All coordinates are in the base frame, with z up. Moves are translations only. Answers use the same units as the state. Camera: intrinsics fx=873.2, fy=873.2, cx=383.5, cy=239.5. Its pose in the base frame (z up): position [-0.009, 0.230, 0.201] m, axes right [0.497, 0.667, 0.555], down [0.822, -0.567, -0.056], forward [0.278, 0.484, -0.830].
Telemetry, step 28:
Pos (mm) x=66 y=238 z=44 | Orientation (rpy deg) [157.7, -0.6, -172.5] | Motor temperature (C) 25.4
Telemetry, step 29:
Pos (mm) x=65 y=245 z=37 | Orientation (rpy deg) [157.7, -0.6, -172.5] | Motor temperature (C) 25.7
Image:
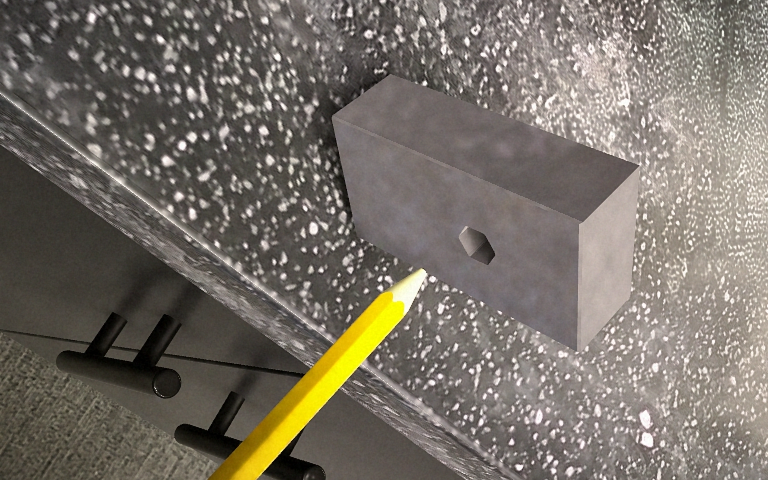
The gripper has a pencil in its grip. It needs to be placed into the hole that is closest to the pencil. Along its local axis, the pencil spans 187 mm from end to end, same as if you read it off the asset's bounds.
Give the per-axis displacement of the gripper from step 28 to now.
x=-1 y=7 z=-7

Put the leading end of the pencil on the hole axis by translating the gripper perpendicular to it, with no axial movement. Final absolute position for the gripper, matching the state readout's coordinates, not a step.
x=69 y=245 z=38
